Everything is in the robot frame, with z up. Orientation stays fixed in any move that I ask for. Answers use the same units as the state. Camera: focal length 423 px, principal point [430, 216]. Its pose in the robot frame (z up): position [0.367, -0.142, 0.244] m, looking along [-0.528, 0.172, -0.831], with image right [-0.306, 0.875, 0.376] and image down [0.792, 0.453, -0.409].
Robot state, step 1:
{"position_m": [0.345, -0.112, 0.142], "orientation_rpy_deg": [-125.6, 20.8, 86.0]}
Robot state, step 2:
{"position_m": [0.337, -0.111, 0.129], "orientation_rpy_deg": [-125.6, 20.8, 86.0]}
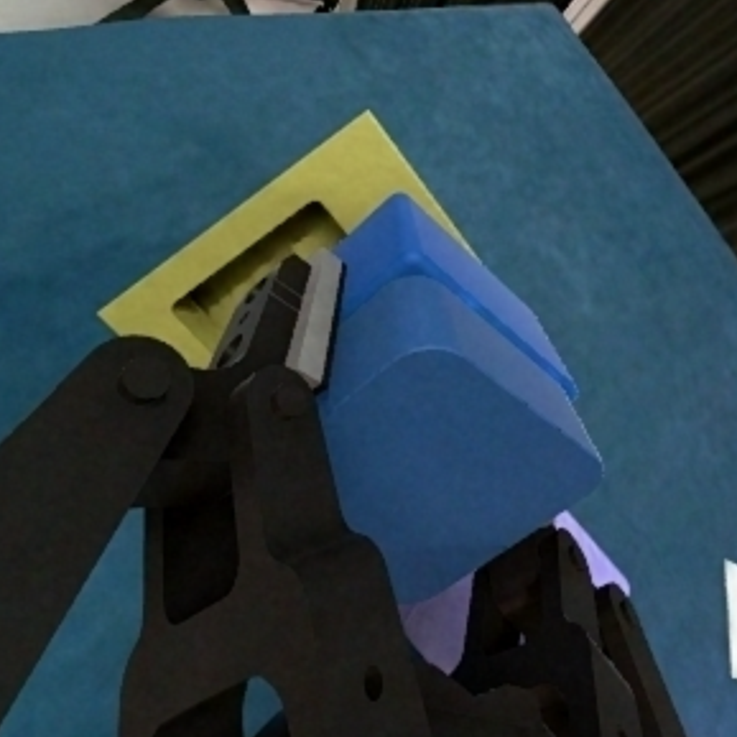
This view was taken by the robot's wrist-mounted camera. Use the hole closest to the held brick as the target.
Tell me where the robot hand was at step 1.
[0.345, -0.112, 0.142]
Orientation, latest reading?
[-125.6, 20.8, 86.0]
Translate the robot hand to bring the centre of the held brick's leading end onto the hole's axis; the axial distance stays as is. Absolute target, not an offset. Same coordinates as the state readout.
[0.357, -0.136, 0.113]
